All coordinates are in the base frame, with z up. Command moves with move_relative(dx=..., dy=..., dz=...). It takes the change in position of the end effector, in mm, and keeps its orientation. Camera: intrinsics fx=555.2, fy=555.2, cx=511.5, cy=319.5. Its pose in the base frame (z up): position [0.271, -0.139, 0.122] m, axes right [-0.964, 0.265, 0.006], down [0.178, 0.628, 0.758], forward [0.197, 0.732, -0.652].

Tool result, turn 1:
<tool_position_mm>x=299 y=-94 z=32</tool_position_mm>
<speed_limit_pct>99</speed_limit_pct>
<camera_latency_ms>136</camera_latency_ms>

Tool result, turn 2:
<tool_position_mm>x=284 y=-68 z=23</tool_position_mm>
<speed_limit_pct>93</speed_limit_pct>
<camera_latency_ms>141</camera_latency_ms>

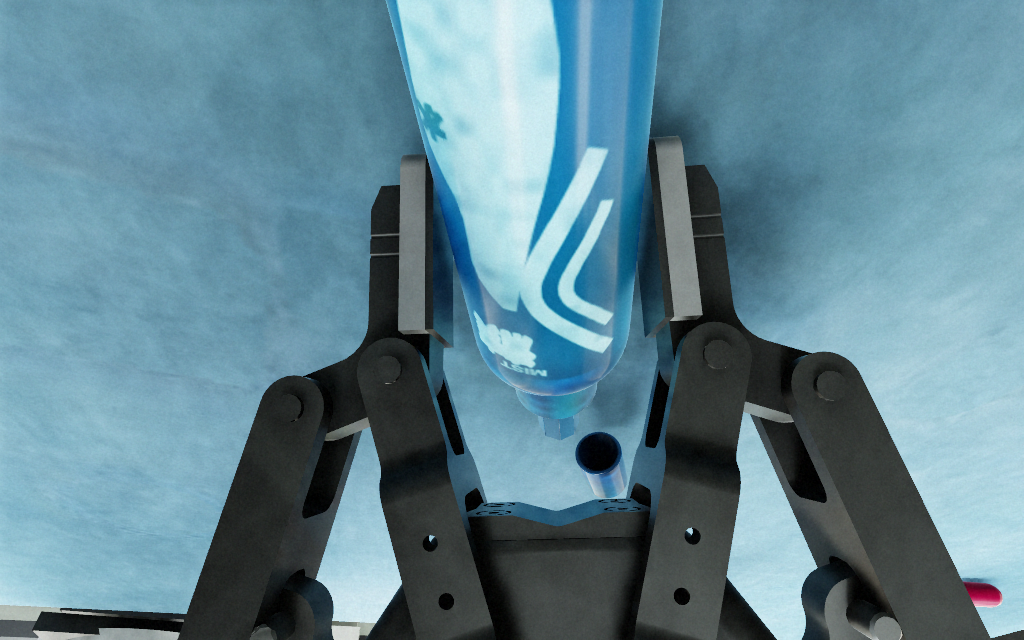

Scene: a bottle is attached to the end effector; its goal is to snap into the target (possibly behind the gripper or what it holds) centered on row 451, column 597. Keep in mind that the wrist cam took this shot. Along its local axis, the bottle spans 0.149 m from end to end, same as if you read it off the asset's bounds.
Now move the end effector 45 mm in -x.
move_relative(dx=-45, dy=0, dz=0)

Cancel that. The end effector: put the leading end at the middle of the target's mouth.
move_relative(dx=-9, dy=31, dz=-3)

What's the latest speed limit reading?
93%
